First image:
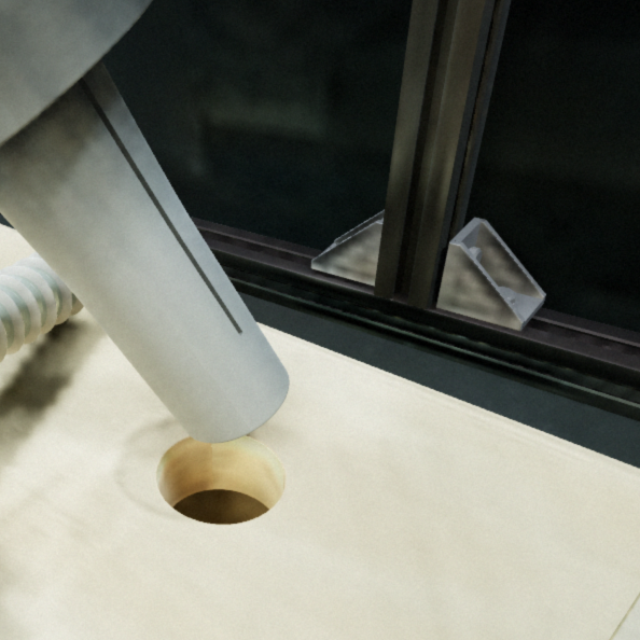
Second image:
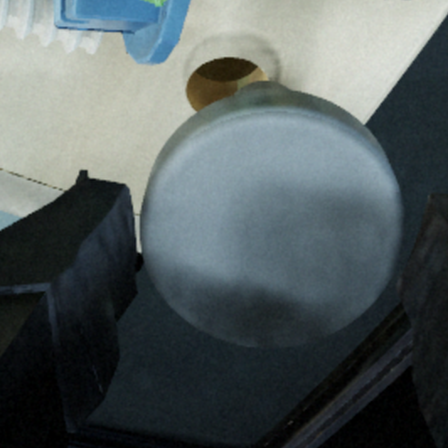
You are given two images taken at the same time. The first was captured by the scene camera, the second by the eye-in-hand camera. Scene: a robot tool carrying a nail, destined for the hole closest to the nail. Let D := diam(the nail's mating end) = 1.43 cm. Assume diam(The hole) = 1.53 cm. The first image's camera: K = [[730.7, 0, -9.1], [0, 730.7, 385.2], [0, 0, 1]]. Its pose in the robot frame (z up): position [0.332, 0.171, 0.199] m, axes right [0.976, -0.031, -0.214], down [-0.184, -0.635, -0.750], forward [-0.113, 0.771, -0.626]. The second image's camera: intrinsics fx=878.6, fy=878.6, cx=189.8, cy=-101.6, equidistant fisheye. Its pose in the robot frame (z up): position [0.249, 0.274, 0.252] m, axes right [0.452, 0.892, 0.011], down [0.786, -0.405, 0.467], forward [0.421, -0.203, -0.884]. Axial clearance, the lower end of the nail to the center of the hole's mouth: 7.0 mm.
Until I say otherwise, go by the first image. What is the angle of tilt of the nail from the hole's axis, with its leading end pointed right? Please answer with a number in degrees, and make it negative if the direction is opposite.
27
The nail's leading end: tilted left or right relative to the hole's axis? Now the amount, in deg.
27 degrees right
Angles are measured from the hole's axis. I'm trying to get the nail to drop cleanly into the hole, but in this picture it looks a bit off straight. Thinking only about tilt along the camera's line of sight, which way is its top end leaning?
Away from the camera
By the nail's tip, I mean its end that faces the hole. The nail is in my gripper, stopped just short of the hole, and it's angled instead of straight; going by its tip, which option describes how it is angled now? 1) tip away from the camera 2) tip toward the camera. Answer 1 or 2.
2
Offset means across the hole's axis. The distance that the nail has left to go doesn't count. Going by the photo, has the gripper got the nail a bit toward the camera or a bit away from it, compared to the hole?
A bit away from the camera, 5.9 mm.
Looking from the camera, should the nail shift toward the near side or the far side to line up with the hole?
Near side
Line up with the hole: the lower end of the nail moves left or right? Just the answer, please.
left
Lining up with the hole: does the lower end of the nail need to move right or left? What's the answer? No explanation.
left
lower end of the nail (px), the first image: (235, 401)
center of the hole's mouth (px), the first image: (219, 474)
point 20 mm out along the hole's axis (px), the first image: (215, 349)
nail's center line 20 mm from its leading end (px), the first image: (149, 283)
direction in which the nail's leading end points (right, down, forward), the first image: [0.62, 0.68, 0.40]
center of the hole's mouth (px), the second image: (227, 89)
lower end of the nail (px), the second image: (264, 117)
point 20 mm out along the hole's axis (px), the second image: (233, 166)
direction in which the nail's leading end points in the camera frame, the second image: [0.06, -0.02, 1.00]
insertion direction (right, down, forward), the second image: [-0.01, -0.47, 0.88]
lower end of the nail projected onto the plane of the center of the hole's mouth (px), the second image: (261, 92)
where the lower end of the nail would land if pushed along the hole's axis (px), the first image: (235, 441)
